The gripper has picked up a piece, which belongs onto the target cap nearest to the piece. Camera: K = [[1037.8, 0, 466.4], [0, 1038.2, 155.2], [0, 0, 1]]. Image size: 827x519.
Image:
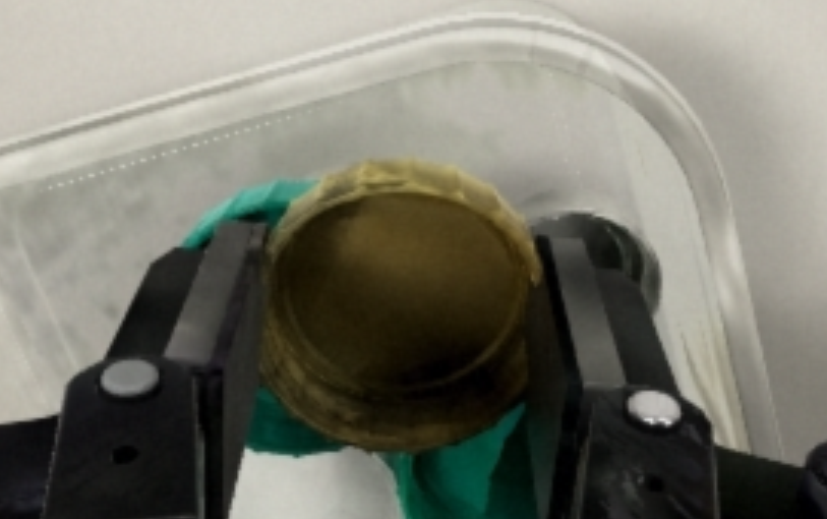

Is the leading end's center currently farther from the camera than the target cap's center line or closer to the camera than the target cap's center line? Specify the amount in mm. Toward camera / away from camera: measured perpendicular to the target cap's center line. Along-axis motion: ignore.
11 mm closer
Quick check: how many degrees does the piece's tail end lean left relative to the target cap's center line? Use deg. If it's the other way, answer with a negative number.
-1
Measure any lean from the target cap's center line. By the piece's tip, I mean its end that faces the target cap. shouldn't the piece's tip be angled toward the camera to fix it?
no
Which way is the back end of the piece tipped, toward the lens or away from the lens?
Away from the lens
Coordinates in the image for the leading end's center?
(402, 285)
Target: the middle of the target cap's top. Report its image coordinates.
(292, 333)
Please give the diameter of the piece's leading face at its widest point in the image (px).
283
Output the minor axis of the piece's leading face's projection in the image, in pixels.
249
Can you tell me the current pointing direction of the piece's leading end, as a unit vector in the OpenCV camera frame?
[-0.04, -0.36, 0.93]
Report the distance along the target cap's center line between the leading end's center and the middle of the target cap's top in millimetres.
2 mm
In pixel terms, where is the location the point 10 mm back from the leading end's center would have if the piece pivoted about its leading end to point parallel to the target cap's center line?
(400, 318)
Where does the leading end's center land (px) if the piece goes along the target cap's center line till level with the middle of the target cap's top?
(402, 280)
